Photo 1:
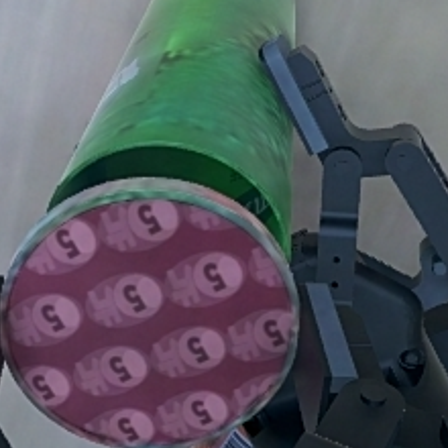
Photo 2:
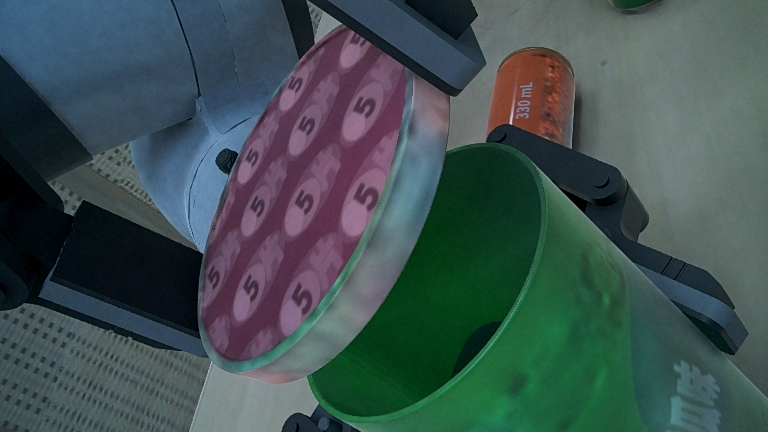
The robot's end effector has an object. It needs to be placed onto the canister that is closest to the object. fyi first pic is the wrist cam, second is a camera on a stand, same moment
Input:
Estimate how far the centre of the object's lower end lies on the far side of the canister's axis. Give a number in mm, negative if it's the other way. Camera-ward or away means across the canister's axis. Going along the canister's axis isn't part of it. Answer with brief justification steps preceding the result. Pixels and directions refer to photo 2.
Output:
Photo 2: leading end at [323, 200], canister at [410, 269]
Photo 1: leading end at [148, 313], canister at [163, 254]
Let g be the gap along the axis, d the offset away from photo 2's camera, and s the offset downward in photo 2
s ≈ -0.4 mm
In photo 2 it looks 21.2 mm out along the axis: 0.83 g + 0.56 d = 21.2
In photo 1 it looks 0.3 mm across the axis (right is positive): 0.64 d + 0.76 s = 0.3
Solving: g = 24.9 mm, d = 0.9 mm
Answer: 0.9
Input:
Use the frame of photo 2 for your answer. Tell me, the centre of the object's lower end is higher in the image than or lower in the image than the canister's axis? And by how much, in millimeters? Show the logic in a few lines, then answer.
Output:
Leading end at [323, 200], canister at [410, 269]
Gap along the axis ≈ 24.9 mm
Pushed straight on, it lands at [409, 266]
Its miss has a component of 1.7 px up in the image
Scale that way ≈ 4.78 px/mm
Offset = 1.7 / 4.78 = 0.4 mm
Answer: Higher, 0.4 mm
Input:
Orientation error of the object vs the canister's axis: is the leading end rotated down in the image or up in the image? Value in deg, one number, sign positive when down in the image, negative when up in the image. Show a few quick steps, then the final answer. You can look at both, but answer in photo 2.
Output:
Leading end at [323, 200]
10 mm back along its center line: [279, 179]
If it were straight, that would be at [284, 170]
The difference has a component of 10.8 px down in the image
At about 5.42 px/mm, that's 10.8 / 5.42 = 2.0 mm
Its tail end leans asin(2.0 / 10) = 12° that way, so its leading end points up in the image
Answer: -12
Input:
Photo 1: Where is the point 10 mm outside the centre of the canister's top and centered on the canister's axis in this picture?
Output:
[157, 275]
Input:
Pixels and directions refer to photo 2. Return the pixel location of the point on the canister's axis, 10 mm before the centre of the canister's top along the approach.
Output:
[377, 243]
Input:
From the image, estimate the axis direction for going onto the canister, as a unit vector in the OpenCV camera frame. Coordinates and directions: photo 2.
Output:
[0.68, 0.55, 0.49]
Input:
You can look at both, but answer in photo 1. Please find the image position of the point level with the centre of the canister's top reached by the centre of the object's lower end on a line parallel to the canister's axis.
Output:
[163, 257]
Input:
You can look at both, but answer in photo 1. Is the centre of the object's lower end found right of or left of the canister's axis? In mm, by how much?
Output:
Right, 0.3 mm
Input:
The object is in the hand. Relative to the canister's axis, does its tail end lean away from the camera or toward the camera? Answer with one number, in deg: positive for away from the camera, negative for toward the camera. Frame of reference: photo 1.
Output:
-9
